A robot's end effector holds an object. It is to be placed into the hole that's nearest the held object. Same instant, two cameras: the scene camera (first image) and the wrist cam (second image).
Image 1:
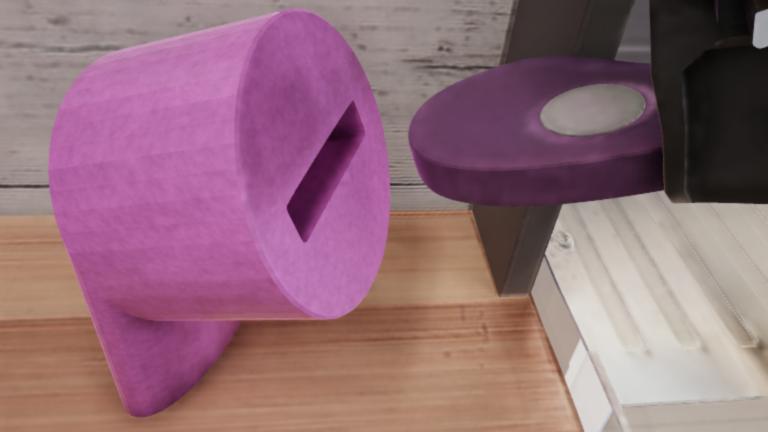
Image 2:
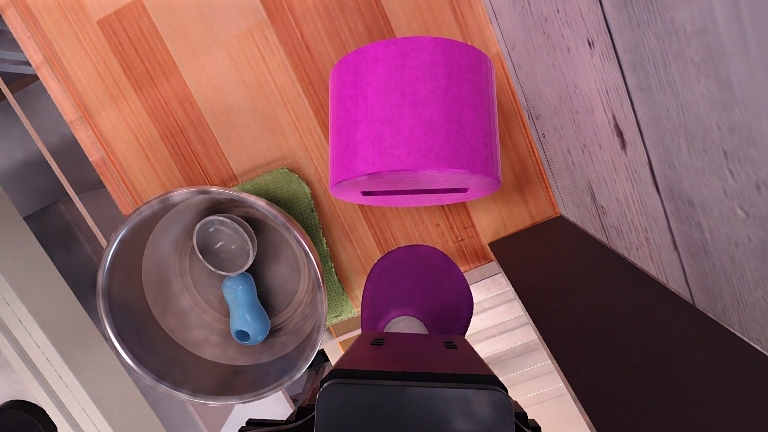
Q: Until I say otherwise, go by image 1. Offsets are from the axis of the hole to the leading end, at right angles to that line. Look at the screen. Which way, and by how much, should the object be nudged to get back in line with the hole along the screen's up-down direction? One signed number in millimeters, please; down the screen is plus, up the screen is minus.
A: +4 mm
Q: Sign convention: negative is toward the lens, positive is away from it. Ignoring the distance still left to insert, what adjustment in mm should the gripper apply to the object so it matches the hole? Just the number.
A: 2
